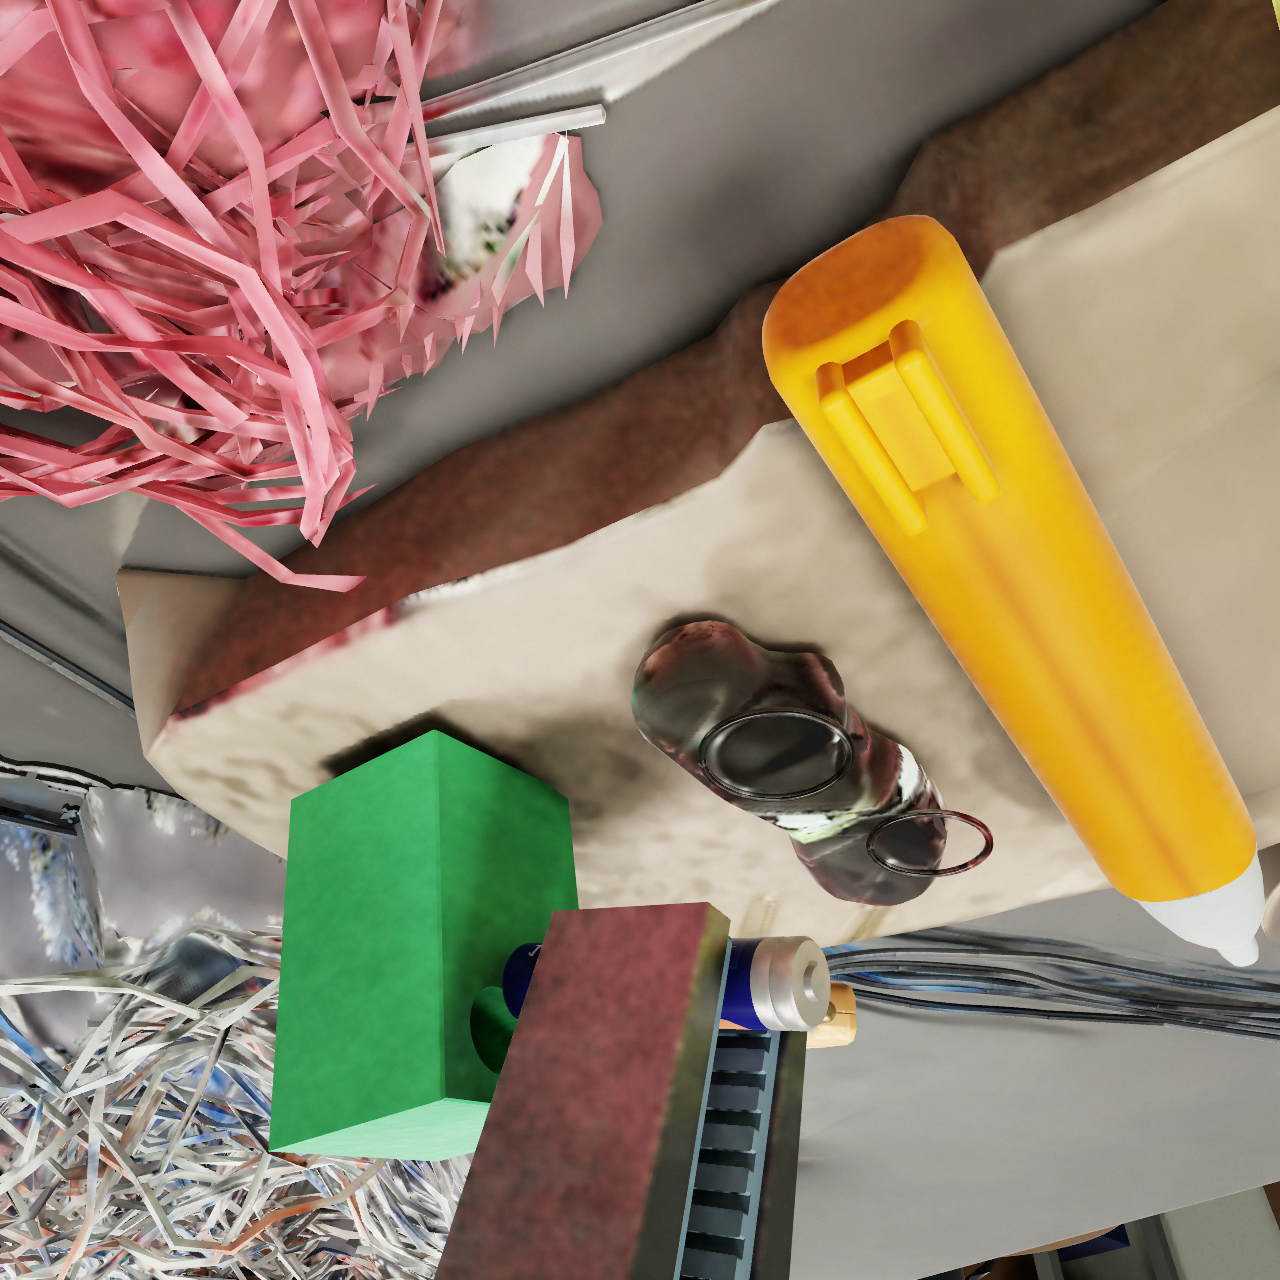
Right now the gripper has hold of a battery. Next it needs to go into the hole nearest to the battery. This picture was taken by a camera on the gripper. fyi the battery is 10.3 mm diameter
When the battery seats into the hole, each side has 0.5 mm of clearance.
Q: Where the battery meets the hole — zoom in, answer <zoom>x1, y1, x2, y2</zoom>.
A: <zoom>420, 870, 670, 1120</zoom>
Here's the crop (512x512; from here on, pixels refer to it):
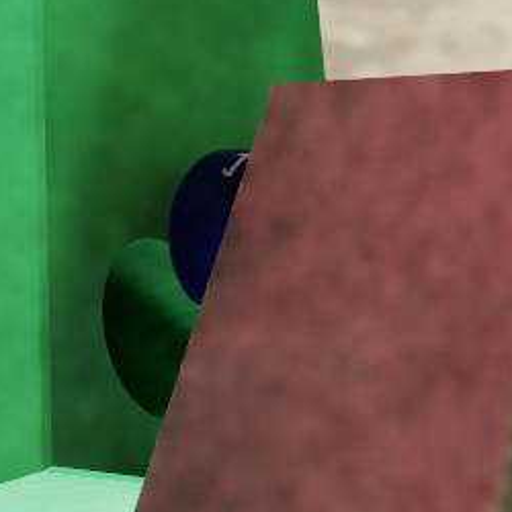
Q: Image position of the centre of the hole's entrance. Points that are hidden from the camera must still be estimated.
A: x=161, y=327
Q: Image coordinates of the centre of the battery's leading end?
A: x=216, y=230
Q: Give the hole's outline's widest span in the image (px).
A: 184
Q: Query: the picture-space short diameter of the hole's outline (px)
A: 111
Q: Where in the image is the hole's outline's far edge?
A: x=212, y=309
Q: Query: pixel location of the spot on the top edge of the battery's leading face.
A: x=208, y=150
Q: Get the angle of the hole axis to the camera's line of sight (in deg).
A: 51.6
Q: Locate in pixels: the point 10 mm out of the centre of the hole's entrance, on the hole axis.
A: x=284, y=287
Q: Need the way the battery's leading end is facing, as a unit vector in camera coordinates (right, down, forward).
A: [-0.80, 0.18, 0.56]
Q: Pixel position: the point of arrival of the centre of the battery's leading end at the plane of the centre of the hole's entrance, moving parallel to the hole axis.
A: x=187, y=240
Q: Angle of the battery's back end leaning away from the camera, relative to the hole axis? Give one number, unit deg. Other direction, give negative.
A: -7.1
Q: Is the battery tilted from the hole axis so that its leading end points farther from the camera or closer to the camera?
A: farther
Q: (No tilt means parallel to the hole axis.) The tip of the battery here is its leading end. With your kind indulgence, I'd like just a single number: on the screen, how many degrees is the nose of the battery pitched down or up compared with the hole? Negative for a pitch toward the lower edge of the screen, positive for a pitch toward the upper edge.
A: +13.7°
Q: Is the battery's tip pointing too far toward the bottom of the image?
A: No
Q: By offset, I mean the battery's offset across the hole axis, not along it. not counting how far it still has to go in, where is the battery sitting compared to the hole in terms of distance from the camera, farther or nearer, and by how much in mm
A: farther, 4.9 mm
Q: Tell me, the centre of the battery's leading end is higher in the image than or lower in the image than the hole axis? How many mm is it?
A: 4.7 mm higher
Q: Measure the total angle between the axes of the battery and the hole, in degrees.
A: 15.4
